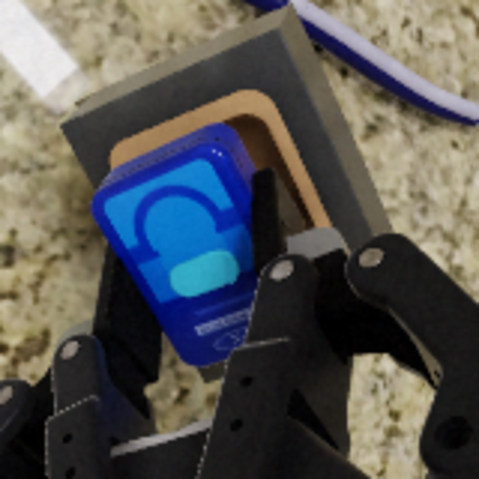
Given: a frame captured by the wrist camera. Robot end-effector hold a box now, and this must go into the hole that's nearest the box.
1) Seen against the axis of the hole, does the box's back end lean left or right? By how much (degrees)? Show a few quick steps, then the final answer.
Leading end at (212, 233)
10 mm back along its center line: (207, 251)
If it were straight, that would be at (205, 251)
The difference has a component of 1.8 px right
At about 3.94 px/mm, that's 1.8 / 3.94 = 0.5 mm
Its back end leans asin(0.5 / 10) = 3° that way, so its leading end points left
So: right, 3°
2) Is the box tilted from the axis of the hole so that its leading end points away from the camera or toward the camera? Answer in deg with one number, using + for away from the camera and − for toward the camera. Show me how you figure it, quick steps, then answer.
If it were straight, the box would be seen about 30° from end-on
It's seen about 28° from end-on
Its back end leans 30 - 28 = 2° toward the camera, so its leading end points away from the camera
So: 2
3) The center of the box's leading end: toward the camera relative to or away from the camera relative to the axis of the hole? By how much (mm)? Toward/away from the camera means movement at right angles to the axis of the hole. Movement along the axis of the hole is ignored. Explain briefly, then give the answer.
Leading end at (212, 233), hole at (235, 228)
Gap along the axis ≈ 16.6 mm
Pushed straight in, it lands at (224, 206)
Its miss has a component of 15.8 px toward the camera
Scale that way ≈ 3.09 px/mm
Offset = 15.8 / 3.09 = 5.1 mm
So: toward, 5.1 mm
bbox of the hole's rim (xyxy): [121, 106, 346, 332]
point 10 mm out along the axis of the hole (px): (229, 244)
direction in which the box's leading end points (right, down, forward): [0.19, -0.43, 0.88]
